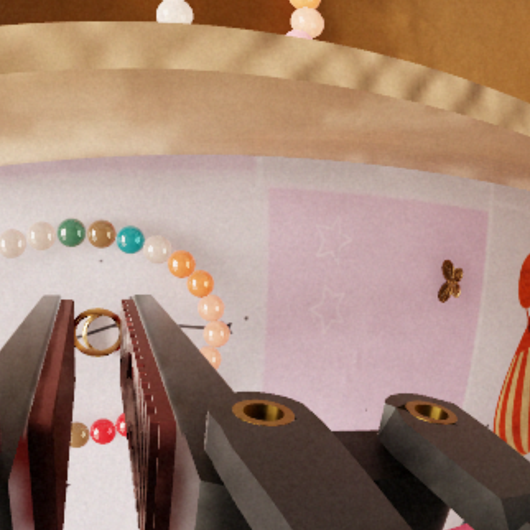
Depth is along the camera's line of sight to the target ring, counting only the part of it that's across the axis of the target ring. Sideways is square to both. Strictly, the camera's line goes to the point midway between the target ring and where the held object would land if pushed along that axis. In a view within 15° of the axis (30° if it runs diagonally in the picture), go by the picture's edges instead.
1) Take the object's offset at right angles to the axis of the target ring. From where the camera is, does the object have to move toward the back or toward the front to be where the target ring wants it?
back

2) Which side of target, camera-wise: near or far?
Near.

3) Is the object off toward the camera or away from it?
toward

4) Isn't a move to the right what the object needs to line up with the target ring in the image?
Yes

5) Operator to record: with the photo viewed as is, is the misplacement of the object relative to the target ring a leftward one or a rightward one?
Leftward
